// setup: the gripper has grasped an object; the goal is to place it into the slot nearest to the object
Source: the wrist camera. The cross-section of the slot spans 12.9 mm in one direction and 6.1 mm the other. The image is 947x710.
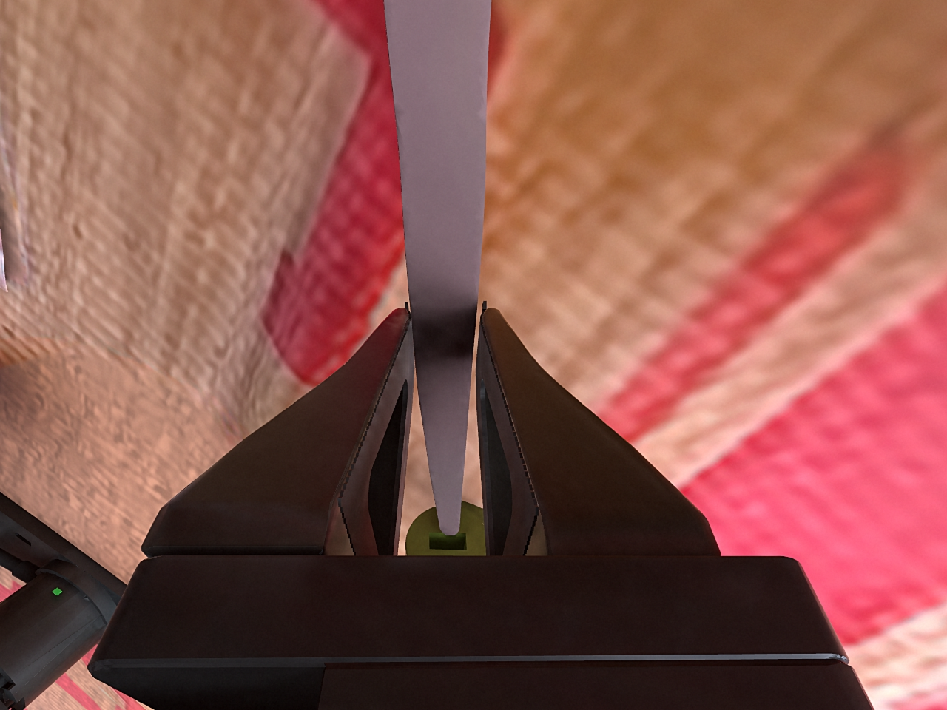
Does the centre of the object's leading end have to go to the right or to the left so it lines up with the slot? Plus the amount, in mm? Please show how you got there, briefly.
Leading end at (449, 534), slot at (447, 541)
Gap along the axis ≈ 0.7 mm
Pushed straight in, it lands at (449, 536)
Its miss has a component of 1.4 px to the right
Scale that way ≈ 2.93 px/mm
Offset = 1.4 / 2.93 = 0.5 mm
Answer: left, 0.5 mm

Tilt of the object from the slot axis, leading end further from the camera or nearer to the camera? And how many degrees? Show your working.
If it were straight, the object would be seen about 29° from end-on
It's seen about 37° from end-on
Its back end leans 37 - 29 = 8° further from the camera, so its leading end points nearer to the camera
Answer: nearer, 8 degrees

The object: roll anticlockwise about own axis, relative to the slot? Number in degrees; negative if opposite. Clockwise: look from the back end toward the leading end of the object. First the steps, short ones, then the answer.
Across its leading end, its midline runs from (442, 535) to (457, 534)
Matched to the slot, that would run from (442, 534) to (457, 534)
So it's rolled about 1° anticlockwise
Answer: 1

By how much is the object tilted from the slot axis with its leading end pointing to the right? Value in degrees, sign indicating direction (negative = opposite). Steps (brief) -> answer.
Leading end at (449, 534)
50 mm back along its center line: (448, 422)
If it were straight, that would be at (458, 440)
The difference has a component of 11.4 px to the left
At about 3.56 px/mm, that's 11.4 / 3.56 = 3.2 mm
Its back end leans asin(3.2 / 50) = 4° that way, so its leading end points to the right
Answer: 4

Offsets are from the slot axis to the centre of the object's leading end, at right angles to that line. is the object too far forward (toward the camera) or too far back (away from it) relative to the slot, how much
too far back, 1.9 mm

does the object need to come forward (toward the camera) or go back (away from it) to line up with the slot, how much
forward, 1.9 mm

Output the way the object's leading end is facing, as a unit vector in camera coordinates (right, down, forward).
[-0.02, 0.84, 0.54]

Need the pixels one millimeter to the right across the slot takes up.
2.9

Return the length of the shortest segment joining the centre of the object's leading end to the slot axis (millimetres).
1.9 mm
